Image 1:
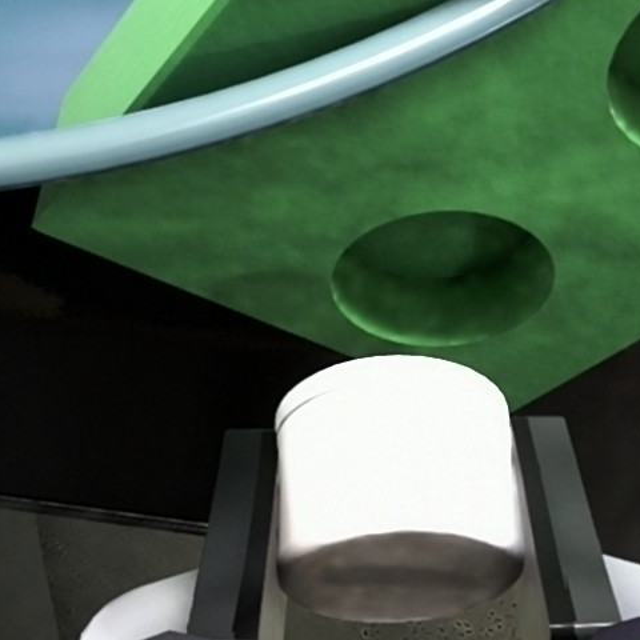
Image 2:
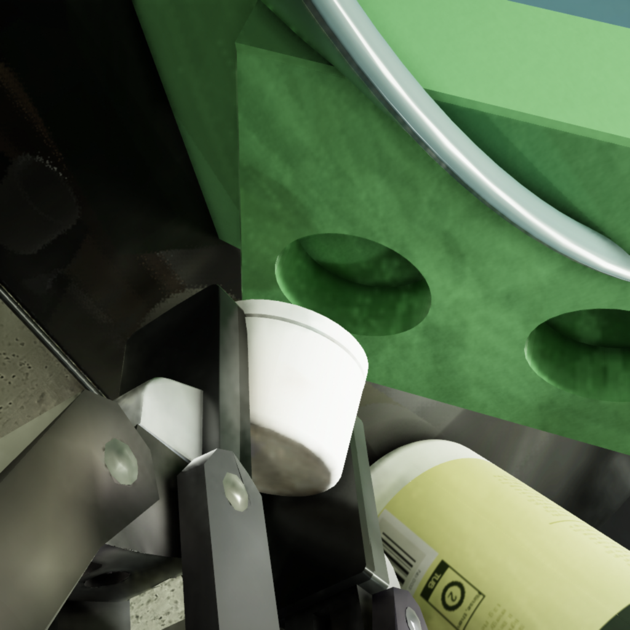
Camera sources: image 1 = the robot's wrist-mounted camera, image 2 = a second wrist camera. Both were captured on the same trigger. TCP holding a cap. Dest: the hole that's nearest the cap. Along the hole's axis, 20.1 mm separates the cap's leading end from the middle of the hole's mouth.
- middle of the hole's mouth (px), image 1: (443, 284)
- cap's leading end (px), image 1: (392, 419)
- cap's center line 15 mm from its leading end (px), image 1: (398, 523)
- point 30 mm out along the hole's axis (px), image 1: (460, 473)
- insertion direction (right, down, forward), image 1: [-0.04, -0.79, 0.61]
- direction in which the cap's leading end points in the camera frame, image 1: [-0.05, -0.78, 0.62]
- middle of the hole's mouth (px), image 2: (351, 288)
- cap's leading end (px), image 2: (286, 349)
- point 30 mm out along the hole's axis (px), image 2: (310, 418)
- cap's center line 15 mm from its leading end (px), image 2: (262, 421)
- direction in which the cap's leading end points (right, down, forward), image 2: [0.26, -0.80, 0.54]
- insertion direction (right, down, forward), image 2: [0.27, -0.80, 0.54]
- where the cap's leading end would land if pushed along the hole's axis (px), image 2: (316, 266)
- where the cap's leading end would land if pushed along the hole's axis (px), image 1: (386, 299)

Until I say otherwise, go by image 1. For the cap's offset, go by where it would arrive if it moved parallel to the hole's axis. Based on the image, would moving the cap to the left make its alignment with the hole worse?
Yes

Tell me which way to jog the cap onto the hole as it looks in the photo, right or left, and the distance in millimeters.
Right, 8 millimeters

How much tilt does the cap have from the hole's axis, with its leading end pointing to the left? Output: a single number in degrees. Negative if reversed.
0.7

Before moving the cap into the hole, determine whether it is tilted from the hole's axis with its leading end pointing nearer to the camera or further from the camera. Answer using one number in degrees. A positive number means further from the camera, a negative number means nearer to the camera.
0.7

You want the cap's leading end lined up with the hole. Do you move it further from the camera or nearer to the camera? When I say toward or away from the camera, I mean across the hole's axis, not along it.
nearer

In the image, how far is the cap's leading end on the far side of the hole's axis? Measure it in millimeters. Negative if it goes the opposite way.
3

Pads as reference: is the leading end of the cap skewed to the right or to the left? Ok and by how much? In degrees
1.4 degrees left
